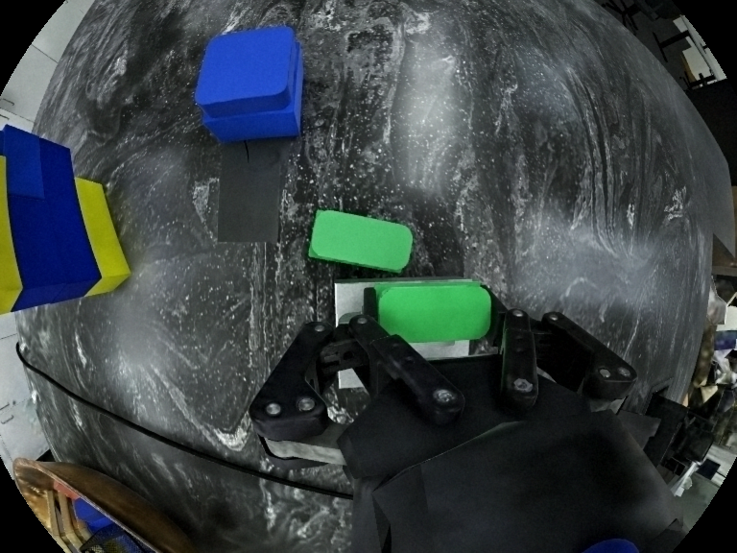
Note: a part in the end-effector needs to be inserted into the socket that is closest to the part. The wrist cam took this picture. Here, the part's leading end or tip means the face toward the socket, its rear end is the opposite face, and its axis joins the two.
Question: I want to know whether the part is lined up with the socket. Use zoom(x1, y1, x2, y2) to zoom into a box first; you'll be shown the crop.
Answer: zoom(330, 230, 500, 400)
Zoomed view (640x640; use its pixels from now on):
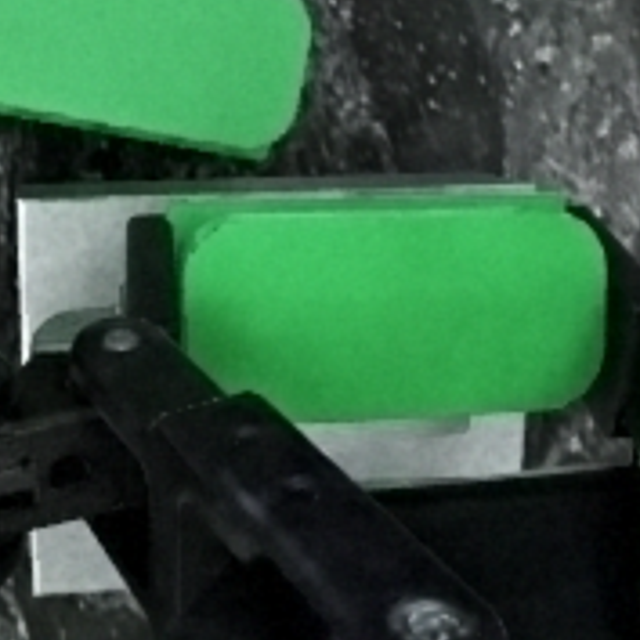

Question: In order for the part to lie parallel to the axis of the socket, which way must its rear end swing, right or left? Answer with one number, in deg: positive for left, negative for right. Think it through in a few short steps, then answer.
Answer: Leading end at (353, 289)
30 mm back along its center line: (391, 310)
If it were straight, that would be at (419, 327)
The difference has a component of 28.5 px left
At about 6.48 px/mm, that's 28.5 / 6.48 = 4.4 mm
Its rear end leans asin(4.4 / 30) = 8° that way, so its leading end points right
So: -8

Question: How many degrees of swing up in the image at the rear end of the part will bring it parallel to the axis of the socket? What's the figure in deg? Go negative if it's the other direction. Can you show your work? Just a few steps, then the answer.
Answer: Leading end at (353, 289)
30 mm back along its center line: (391, 310)
If it were straight, that would be at (419, 327)
The difference has a component of 17.7 px up in the image
At about 6.84 px/mm, that's 17.7 / 6.84 = 2.6 mm
Its rear end leans asin(2.6 / 30) = 5° that way, so its leading end points down in the image
So: -5

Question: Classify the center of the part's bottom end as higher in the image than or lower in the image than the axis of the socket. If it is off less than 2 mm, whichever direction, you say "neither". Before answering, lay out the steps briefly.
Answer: Leading end at (353, 289), socket at (307, 362)
Gap along the axis ≈ 7.3 mm
Pushed straight in, it lands at (340, 281)
Its miss has a component of 79.7 px up in the image
Scale that way ≈ 5.52 px/mm
Offset = 79.7 / 5.52 = 14.4 mm
So: higher

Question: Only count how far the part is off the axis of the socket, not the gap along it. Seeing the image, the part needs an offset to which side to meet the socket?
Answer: The left
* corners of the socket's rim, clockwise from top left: (123, 279), (477, 261), (469, 433), (127, 462)
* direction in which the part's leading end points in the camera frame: [0.02, 0.00, 1.00]
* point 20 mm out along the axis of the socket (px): (342, 393)
